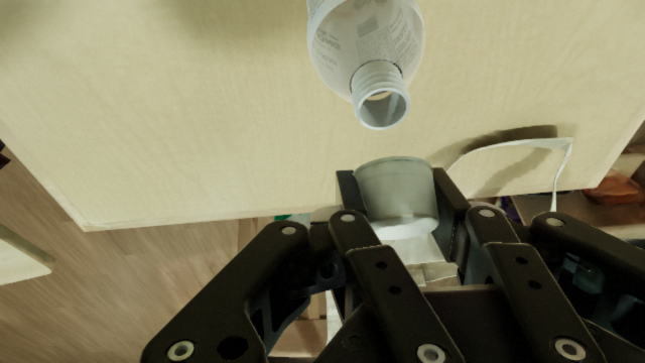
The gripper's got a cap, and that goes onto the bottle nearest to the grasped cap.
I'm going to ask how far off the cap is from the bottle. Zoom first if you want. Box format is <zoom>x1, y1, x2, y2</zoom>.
<zoom>260, 80, 470, 290</zoom>
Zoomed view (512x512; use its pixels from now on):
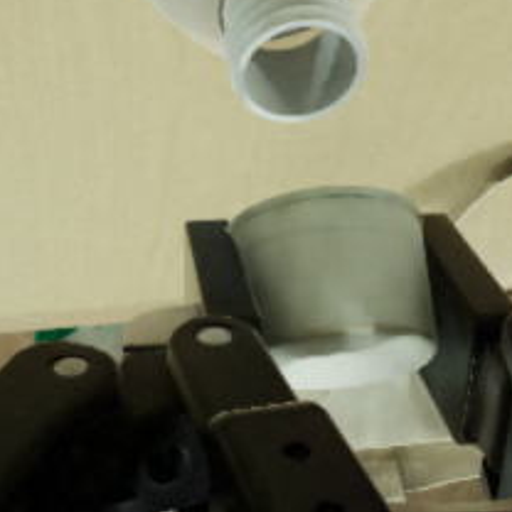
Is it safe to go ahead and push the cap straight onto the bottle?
No. Swing the cap's back end 6° right and 16° closer to the camera, pivoting on its leading end. Move the cap 3.0 mm right. Then slide it straight on.
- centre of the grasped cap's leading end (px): [321, 228]
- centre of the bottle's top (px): [300, 73]
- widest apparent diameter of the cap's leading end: 198 px
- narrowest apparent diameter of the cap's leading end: 80 px
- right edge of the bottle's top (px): [366, 55]
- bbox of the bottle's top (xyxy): [234, 19, 366, 122]
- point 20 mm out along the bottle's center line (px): [318, 144]
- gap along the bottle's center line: 39.4 mm
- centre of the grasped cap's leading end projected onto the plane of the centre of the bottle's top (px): [284, 76]
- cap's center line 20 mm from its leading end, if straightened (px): [344, 326]
